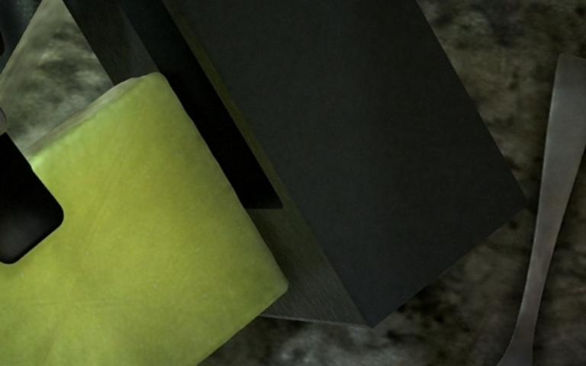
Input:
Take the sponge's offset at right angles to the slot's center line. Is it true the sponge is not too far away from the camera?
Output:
No
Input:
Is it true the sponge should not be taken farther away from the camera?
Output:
Yes
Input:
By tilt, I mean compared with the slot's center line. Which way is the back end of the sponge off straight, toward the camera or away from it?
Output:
Toward the camera, by 6°.
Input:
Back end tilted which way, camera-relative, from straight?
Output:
Toward the camera.
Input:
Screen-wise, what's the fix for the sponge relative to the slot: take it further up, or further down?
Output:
Take it further up on the screen.
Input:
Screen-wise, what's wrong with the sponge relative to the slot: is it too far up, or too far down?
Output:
It's too far down on the screen.
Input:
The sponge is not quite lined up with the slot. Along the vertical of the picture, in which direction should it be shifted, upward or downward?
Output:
Upward
